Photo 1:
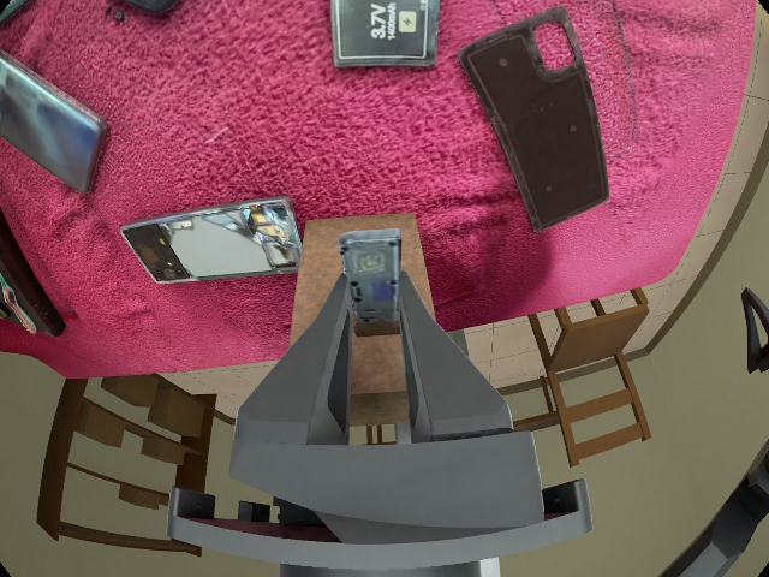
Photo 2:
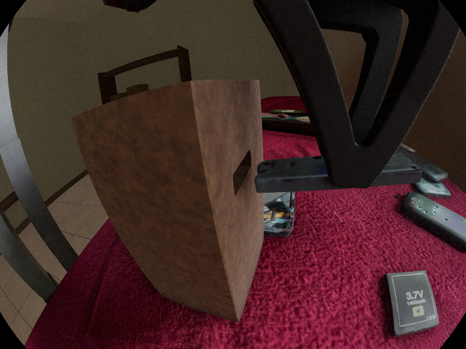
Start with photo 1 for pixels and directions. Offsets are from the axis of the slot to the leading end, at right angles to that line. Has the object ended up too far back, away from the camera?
Yes
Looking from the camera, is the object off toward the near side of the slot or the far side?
Far side
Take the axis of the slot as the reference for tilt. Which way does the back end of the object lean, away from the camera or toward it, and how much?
Toward the camera, 8 degrees.
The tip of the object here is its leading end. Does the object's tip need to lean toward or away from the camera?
It needs to lean toward the camera.
